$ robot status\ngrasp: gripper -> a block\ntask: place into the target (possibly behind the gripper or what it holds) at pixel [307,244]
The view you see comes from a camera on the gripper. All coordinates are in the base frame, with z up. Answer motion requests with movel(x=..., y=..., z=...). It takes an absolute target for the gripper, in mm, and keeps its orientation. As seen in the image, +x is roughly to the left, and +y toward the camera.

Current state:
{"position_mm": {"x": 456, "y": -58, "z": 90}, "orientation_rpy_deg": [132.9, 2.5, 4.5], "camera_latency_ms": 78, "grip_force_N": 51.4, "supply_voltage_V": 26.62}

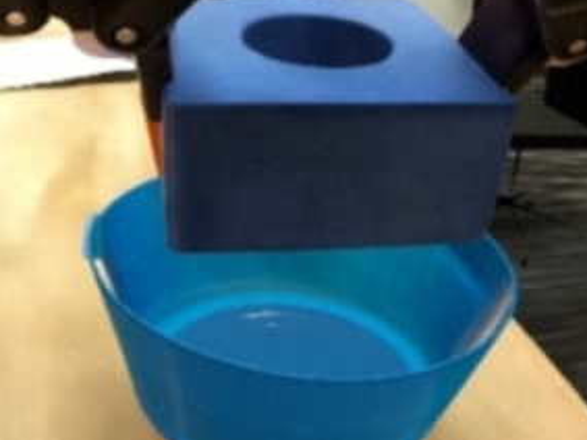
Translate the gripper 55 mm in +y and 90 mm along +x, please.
movel(x=546, y=-3, z=90)
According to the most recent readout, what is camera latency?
78 ms
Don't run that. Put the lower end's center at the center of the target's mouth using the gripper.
movel(x=453, y=-54, z=69)
